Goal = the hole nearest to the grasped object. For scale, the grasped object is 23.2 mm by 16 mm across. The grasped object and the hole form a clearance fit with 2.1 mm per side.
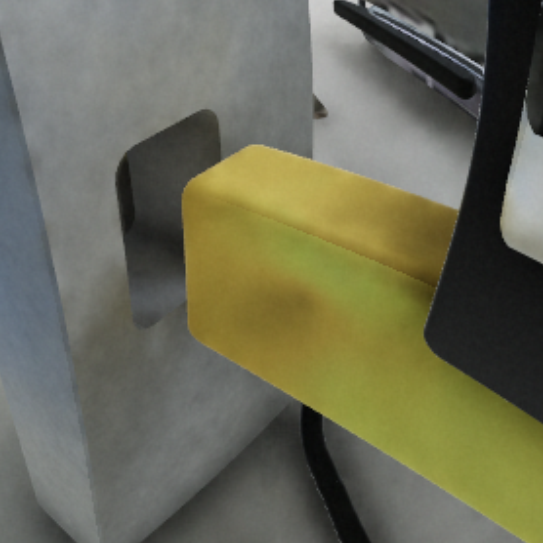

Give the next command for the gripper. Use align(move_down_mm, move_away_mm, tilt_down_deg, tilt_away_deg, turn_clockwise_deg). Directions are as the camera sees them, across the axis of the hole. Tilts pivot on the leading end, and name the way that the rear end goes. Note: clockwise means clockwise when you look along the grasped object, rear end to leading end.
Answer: align(0.0, -0.2, 1, 1, -1)
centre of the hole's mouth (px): (178, 222)
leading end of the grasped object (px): (216, 238)
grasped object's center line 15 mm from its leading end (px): (316, 282)
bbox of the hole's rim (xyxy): [111, 99, 225, 339]
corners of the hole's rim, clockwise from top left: (111, 158), (217, 99), (225, 269), (134, 339)
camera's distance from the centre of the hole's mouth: 8.3 cm
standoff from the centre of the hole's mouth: 6.3 mm
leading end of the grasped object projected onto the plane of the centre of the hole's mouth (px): (179, 222)
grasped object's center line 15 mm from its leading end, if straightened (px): (316, 284)
